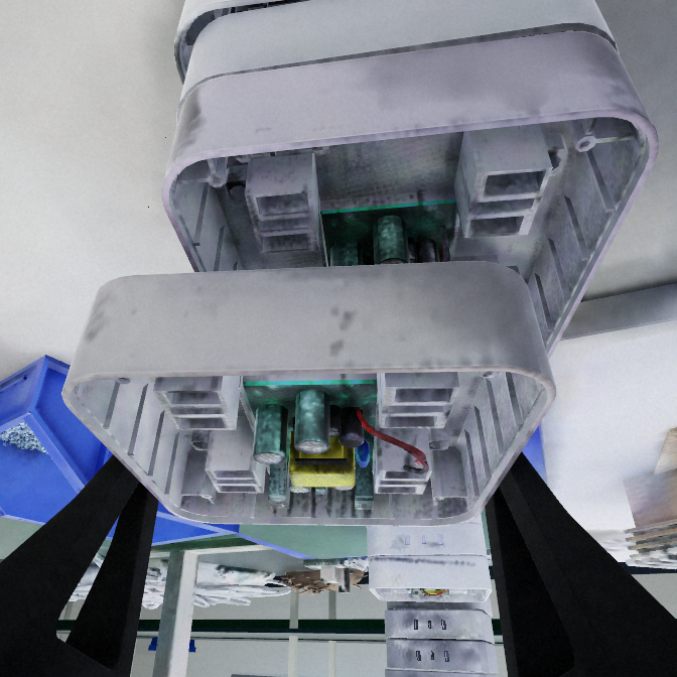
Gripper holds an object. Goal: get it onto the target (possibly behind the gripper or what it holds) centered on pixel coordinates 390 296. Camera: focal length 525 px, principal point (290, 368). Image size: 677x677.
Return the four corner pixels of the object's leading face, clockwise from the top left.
(71, 275), (545, 255), (461, 454), (191, 455)
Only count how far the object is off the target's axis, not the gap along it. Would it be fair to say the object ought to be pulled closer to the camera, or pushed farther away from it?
pulled
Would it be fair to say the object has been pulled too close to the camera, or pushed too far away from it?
pushed
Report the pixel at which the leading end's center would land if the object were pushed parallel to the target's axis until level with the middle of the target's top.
(313, 337)
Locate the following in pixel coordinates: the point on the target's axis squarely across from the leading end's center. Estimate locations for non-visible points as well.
(394, 349)
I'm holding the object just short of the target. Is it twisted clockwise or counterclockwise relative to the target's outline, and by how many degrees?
Clockwise, 3 degrees.
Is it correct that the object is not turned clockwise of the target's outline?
No
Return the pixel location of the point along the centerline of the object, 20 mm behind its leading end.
(311, 455)
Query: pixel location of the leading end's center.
(313, 386)
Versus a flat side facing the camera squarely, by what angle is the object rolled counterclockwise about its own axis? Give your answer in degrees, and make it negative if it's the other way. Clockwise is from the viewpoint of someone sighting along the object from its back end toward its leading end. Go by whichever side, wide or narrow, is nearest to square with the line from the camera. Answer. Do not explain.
5
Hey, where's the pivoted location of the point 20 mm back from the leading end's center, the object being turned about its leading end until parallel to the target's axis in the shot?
(311, 457)
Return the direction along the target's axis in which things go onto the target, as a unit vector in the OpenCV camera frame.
[0.04, -0.87, 0.49]
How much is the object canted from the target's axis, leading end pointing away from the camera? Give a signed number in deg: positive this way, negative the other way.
3
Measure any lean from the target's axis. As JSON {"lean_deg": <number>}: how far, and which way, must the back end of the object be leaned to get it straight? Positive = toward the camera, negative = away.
{"lean_deg": -3}
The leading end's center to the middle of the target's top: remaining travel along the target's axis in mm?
15.7 mm
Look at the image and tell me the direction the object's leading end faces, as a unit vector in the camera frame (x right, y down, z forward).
[0.04, -0.85, 0.53]
